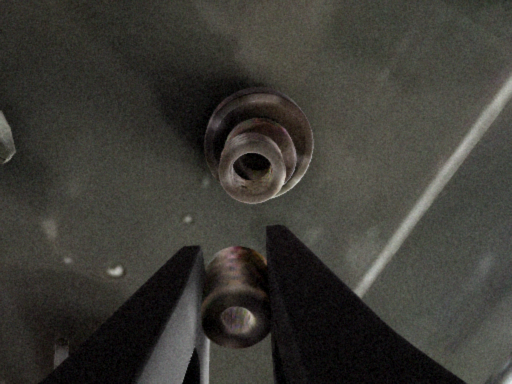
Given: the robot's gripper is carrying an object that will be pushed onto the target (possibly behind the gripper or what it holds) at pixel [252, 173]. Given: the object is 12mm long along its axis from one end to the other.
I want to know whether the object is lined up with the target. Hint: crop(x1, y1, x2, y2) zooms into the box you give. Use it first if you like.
crop(90, 70, 340, 320)
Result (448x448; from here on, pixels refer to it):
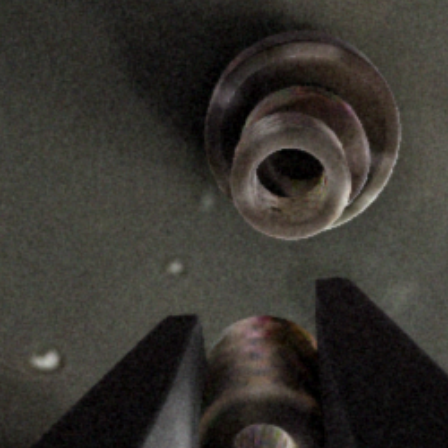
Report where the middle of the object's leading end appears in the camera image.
x=265, y=363
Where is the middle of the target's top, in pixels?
x=291, y=185
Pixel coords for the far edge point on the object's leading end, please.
x=267, y=411
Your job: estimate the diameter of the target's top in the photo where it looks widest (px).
121
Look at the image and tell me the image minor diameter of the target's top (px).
114
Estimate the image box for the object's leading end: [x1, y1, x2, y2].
[206, 311, 323, 411]
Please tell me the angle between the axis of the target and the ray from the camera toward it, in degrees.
19
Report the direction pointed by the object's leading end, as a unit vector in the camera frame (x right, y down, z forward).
[-0.03, -0.39, 0.92]
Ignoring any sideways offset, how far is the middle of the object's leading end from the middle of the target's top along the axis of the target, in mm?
30.0 mm
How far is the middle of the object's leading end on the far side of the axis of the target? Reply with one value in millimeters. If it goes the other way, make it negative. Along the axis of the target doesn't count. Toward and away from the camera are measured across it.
+7.4
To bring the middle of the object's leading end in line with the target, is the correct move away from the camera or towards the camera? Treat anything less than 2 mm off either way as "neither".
towards
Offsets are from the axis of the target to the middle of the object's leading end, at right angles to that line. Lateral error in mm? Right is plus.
-3.5 mm
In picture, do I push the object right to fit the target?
Yes
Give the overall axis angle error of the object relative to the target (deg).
1
